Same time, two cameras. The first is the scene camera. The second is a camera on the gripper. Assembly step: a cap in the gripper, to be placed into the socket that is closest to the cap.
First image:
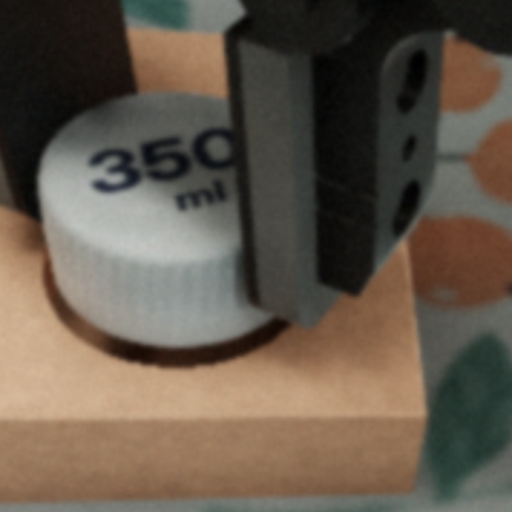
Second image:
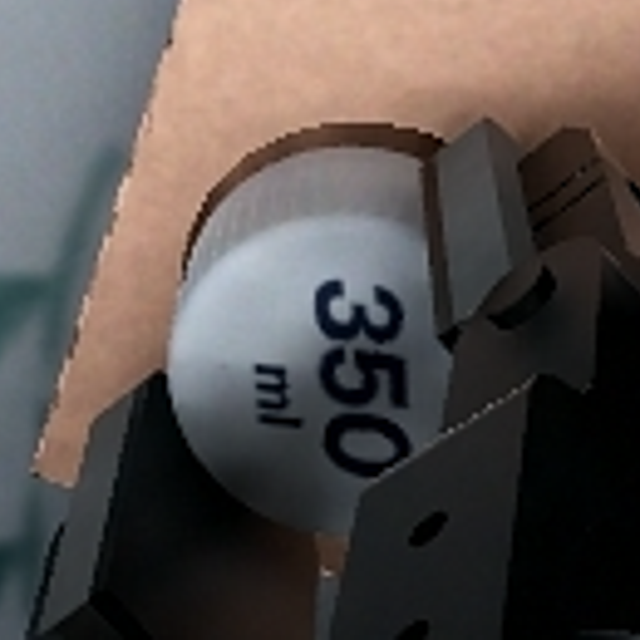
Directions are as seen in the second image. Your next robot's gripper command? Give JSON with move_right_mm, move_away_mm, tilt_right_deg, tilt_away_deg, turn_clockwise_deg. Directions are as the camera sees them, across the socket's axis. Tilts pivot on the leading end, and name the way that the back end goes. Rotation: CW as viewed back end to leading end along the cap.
{"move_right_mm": 0.5, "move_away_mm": -0.1, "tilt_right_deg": -1, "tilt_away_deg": 0, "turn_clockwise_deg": 0}
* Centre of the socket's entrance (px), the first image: [181, 267]
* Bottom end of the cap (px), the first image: [182, 257]
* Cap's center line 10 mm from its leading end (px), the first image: [177, 195]
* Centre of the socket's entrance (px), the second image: [363, 292]
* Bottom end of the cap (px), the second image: [355, 303]
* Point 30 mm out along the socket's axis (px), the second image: [335, 473]
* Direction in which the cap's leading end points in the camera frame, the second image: [0.10, -0.30, 0.95]
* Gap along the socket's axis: 0.2 cm
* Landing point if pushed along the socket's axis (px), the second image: [357, 292]
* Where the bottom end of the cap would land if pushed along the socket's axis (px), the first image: [183, 270]

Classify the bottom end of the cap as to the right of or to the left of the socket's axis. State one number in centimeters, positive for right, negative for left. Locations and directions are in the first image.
0.0
